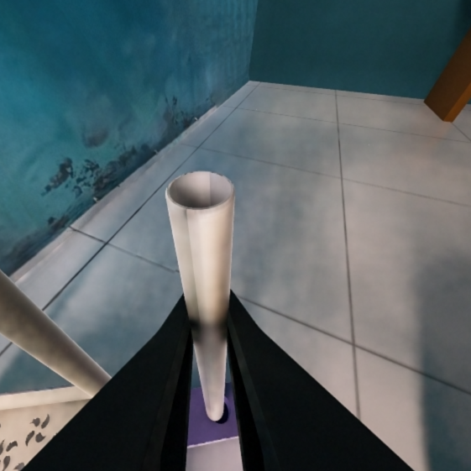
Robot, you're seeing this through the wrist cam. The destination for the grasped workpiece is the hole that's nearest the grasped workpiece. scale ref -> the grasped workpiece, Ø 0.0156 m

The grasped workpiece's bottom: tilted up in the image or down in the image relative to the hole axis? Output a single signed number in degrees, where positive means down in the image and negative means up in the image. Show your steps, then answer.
Bottom at [214, 408]
50 mm back along its center line: [213, 395]
If it were straight, that would be at [217, 399]
The difference has a component of 3.8 px up in the image
At about 1.75 px/mm, that's 3.8 / 1.75 = 2.2 mm
Its top leans asin(2.2 / 50) = 3° that way, so its bottom points down in the image
So: 3
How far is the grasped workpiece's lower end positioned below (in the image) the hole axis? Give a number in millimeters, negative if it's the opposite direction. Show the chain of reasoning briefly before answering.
Bottom at [214, 408], hole at [220, 408]
Gap along the axis ≈ 5.4 mm
Pushed straight in, it lands at [214, 409]
Its miss has a component of 1.1 px down in the image
Scale that way ≈ 1.49 px/mm
Offset = 1.1 / 1.49 = 0.7 mm
So: 0.7
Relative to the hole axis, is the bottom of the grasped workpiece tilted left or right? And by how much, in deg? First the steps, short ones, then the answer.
Bottom at [214, 408]
50 mm back along its center line: [213, 395]
If it were straight, that would be at [217, 399]
The difference has a component of 3.8 px left
At about 1.31 px/mm, that's 3.8 / 1.31 = 2.9 mm
Its top leans asin(2.9 / 50) = 3° that way, so its bottom points right
So: right, 3°
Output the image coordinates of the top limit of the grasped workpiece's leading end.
[214, 397]
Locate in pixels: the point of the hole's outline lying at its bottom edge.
[220, 423]
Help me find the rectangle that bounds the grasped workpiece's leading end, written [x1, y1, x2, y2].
[206, 397, 223, 420]
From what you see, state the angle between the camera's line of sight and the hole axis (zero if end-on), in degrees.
7°
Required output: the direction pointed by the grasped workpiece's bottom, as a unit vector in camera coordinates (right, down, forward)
[0.05, 0.79, 0.61]
